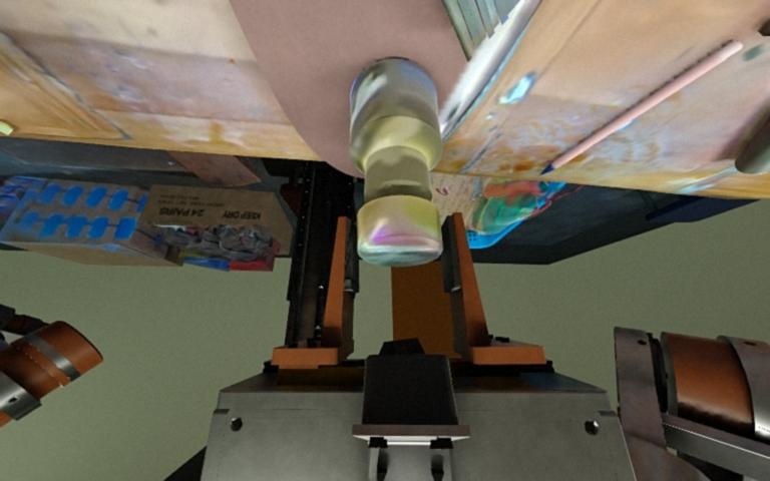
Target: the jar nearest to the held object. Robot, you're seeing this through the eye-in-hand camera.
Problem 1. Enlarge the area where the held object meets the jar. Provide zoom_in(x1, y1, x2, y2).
zoom_in(320, 150, 450, 280)
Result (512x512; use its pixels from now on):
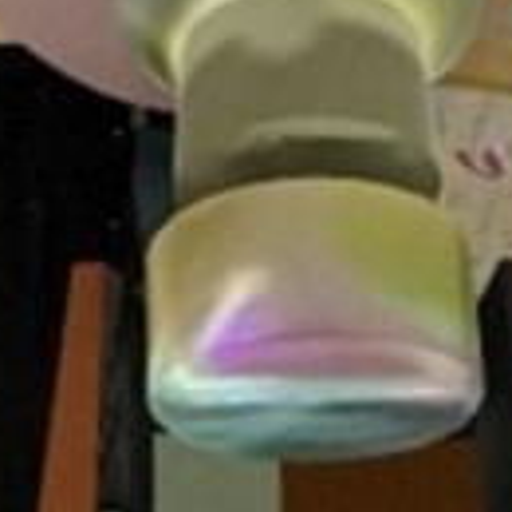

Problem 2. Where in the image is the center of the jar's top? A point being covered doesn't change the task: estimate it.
[307, 196]

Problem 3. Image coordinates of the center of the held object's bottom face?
[308, 270]

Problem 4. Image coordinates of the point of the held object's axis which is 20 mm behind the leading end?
[313, 400]

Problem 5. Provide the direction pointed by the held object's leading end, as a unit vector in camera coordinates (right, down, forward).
[-0.01, -0.93, 0.37]

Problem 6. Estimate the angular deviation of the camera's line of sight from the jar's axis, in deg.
58°

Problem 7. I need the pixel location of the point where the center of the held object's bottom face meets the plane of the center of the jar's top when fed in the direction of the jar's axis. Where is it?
[305, 215]

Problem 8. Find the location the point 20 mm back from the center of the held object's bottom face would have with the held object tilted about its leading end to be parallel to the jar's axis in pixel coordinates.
[314, 400]

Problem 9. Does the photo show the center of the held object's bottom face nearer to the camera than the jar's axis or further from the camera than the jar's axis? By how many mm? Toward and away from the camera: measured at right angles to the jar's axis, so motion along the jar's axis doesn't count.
Further, 5 mm

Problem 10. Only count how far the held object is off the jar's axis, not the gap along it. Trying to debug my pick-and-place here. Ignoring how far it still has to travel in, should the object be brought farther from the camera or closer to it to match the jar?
Closer

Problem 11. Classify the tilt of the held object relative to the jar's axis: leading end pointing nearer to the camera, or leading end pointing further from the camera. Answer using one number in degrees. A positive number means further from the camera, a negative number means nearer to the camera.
0

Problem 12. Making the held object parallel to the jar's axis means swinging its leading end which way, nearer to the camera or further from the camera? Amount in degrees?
0°

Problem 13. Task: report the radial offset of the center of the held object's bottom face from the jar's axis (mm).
5 mm
